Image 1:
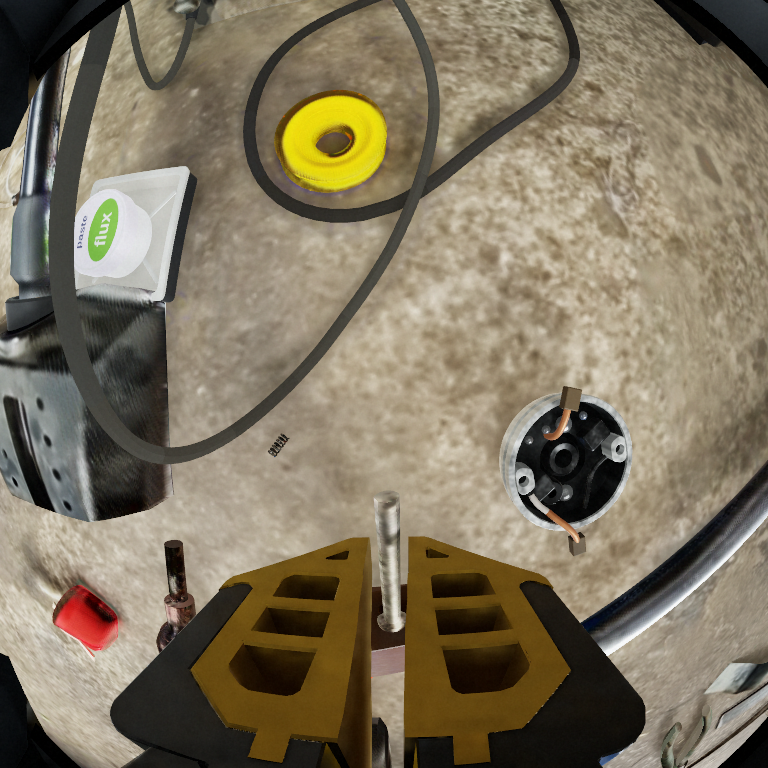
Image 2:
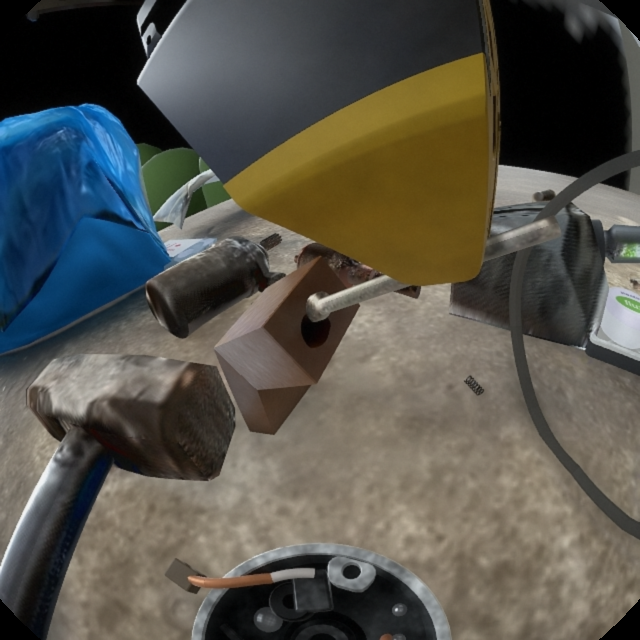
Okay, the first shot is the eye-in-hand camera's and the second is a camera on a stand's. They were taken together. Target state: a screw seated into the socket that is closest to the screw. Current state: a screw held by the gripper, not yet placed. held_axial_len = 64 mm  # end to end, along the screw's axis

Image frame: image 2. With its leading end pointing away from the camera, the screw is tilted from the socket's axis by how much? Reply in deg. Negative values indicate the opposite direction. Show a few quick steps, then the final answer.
Leading end at [315, 307]
50 mm back along its center line: [490, 246]
If it were straight, that would be at [487, 238]
The difference has a component of 0.5 px nearer to the camera
At about 0.85 px/mm, that's 0.5 / 0.85 = 0.6 mm
Its rear end leans asin(0.6 / 50) = 1° that way, so its leading end points further from the camera
So: 1

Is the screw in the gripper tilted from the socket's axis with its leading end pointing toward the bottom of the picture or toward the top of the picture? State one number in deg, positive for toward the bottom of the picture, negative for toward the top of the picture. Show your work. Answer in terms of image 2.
Leading end at [315, 307]
50 mm back along its center line: [490, 246]
If it were straight, that would be at [487, 238]
The difference has a component of 9.0 px toward the bottom of the picture
At about 5.33 px/mm, that's 9.0 / 5.33 = 1.7 mm
Its rear end leans asin(1.7 / 50) = 2° that way, so its leading end points toward the top of the picture
So: -2

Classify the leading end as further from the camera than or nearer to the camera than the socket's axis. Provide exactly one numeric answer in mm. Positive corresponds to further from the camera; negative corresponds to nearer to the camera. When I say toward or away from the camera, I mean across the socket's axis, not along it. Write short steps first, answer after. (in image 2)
Image 2: leading end at [315, 307], socket at [315, 328]
Image 1: leading end at [392, 623], socket at [397, 612]
Let g be the gap along the axis, d the offset away from image 2's camera, and s the offset downward in image 2
s ≈ -5.6 mm
In image 2 it looks 1.9 mm out along the axis: 0.68 g + 0.73 d + 0.04 s = 1.9
In image 1 it looks -1.7 mm across the axis (right is positive): -0.94 d + 0.34 s = -1.7
Solving: g = 3.4 mm, d = -0.2 mm
So: -0.2
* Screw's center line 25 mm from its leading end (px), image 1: [391, 588]
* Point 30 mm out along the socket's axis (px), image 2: [401, 299]
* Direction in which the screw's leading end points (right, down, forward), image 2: [-0.66, 0.20, 0.72]
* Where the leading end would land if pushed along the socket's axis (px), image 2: [308, 310]
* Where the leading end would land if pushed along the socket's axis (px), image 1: [393, 626]
